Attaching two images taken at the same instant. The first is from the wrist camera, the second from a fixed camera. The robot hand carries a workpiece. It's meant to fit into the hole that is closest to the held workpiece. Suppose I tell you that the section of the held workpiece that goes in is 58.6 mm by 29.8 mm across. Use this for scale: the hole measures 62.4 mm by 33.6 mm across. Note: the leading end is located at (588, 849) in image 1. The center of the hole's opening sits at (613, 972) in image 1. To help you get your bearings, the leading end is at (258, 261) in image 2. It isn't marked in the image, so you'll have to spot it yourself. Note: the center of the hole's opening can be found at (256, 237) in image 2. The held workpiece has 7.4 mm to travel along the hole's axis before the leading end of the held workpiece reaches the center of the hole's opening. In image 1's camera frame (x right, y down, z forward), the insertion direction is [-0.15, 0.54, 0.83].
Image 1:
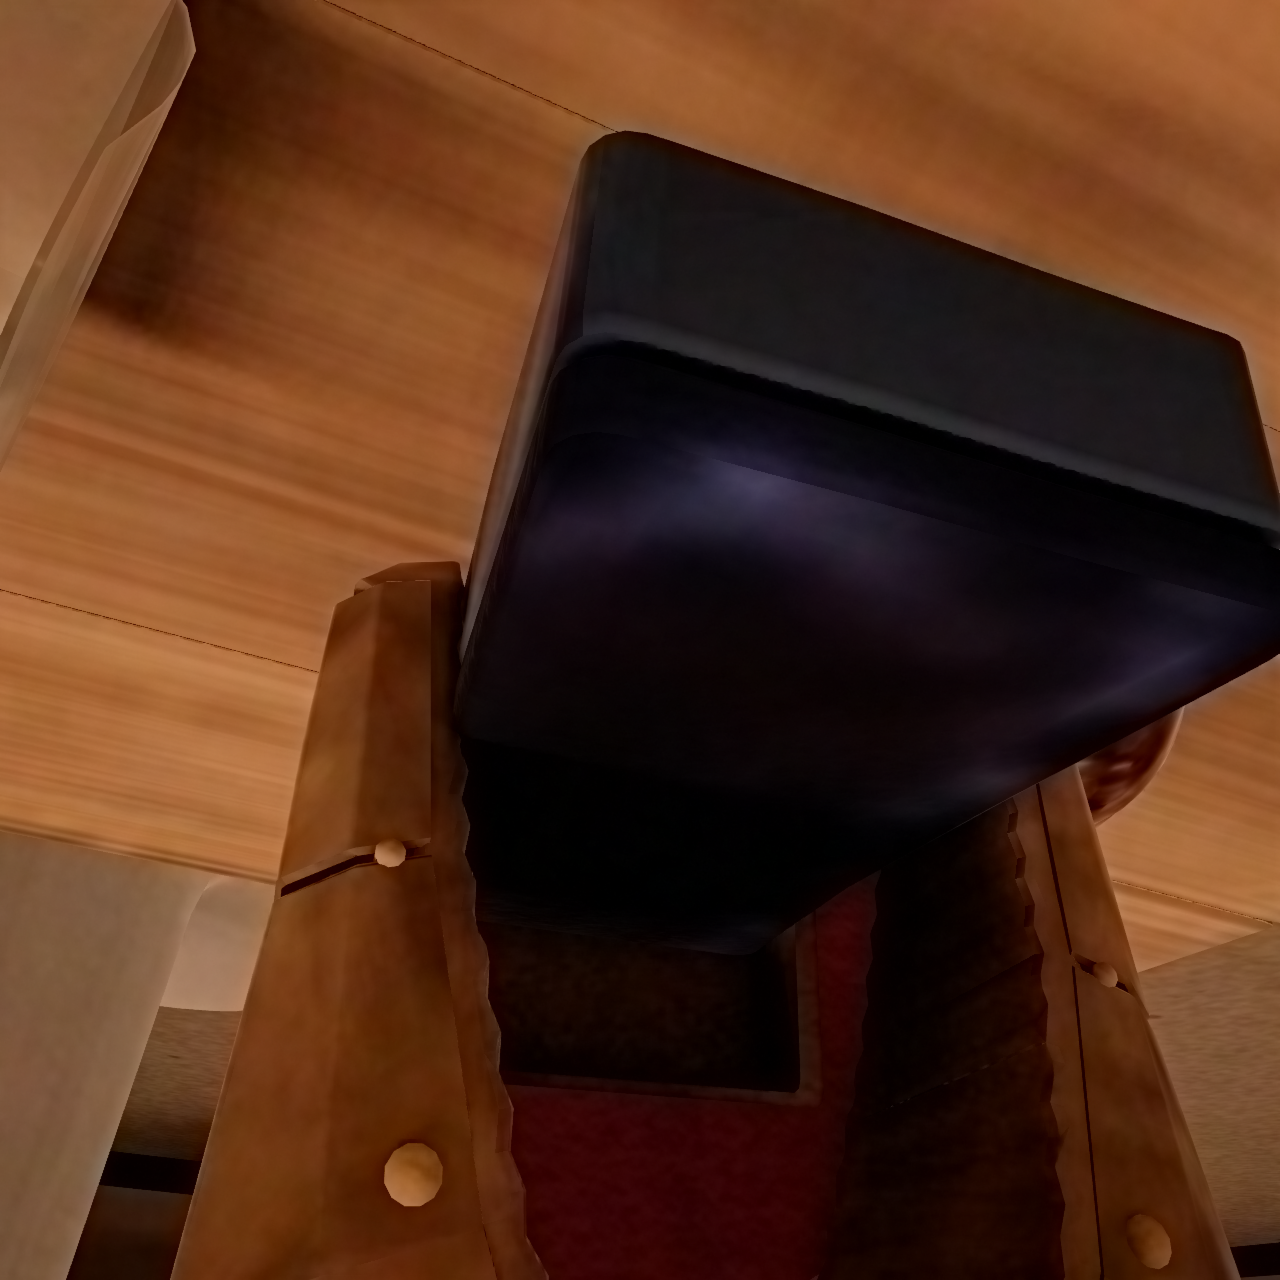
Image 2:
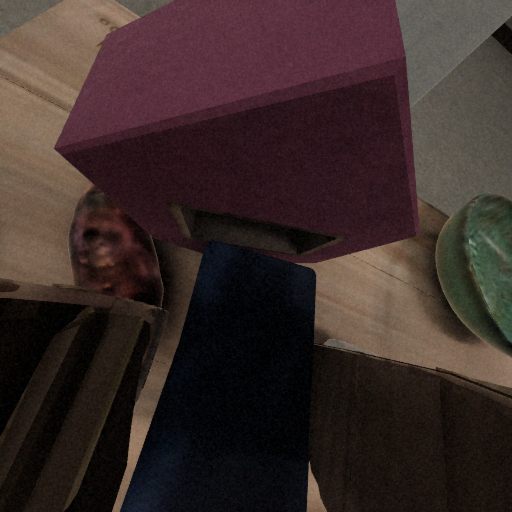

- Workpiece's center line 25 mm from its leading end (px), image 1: (627, 801)
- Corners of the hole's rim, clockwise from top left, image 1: (437, 858), (793, 892), (800, 1093), (406, 1062)
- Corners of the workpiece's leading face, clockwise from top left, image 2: (209, 237), (316, 268), (290, 277), (209, 255)
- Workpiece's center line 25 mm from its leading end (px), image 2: (249, 306)
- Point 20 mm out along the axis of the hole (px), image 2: (253, 280)
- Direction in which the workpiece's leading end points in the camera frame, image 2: [0.19, -0.92, 0.35]
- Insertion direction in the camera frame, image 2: [0.09, -0.97, 0.23]
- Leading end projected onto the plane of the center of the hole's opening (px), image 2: (259, 249)
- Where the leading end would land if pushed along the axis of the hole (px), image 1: (583, 866)
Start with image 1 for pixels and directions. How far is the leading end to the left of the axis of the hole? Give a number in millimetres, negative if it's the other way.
10.7
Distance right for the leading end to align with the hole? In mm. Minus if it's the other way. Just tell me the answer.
10.7
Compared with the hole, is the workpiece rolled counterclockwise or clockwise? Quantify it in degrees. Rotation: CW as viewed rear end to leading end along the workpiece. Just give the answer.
0°
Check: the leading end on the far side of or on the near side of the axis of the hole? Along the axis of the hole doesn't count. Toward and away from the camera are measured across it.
Far side
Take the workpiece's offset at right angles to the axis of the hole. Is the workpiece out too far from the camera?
Yes
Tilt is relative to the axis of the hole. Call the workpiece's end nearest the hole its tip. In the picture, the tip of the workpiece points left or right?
left
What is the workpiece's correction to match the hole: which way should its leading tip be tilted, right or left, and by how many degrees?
Right, 9 degrees
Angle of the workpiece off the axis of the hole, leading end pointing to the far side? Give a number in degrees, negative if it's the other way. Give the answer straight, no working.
3
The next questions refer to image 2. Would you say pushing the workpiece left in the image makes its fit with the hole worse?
No
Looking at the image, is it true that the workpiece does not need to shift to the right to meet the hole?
Yes
